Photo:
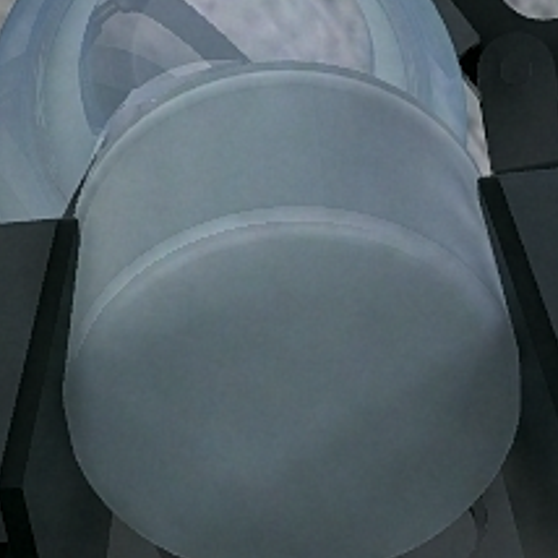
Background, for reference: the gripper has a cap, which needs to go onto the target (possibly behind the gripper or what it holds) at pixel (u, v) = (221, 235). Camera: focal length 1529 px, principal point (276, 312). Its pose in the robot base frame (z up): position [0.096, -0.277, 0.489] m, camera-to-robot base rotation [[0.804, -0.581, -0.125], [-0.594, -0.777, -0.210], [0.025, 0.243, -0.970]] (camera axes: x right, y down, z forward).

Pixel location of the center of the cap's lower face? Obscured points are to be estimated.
(283, 253)

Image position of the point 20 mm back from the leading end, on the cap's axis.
(293, 403)

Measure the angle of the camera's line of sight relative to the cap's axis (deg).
32°

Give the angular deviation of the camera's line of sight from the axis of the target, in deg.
11°

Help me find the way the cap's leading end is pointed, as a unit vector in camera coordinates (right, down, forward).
[-0.03, -0.56, 0.83]

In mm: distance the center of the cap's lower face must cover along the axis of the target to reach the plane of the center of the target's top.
Hard to tell from nearly end-on: probably 4 to 18 mm. A side view would help.

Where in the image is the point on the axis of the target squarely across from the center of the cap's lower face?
(220, 253)

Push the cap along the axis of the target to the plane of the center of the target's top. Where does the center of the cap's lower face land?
(281, 235)

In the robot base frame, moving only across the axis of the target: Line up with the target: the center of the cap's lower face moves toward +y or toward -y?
+y

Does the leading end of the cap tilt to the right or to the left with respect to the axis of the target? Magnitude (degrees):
0°

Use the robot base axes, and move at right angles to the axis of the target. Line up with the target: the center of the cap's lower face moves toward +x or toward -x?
-x

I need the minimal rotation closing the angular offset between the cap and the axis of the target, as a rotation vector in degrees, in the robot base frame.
[-16, 11, 0]

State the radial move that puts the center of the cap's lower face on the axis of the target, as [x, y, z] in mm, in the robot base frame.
[-4.1, 3.1, 0.0]

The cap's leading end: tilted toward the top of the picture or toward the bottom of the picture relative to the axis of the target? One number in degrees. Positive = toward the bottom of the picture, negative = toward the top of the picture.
-20

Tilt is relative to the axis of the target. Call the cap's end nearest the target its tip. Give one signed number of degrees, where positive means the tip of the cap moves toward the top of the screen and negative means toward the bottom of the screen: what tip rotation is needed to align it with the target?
-20

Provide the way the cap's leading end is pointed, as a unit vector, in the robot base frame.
[0.20, 0.28, -0.94]

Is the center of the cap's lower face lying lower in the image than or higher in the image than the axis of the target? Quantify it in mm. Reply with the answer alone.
0.0 mm
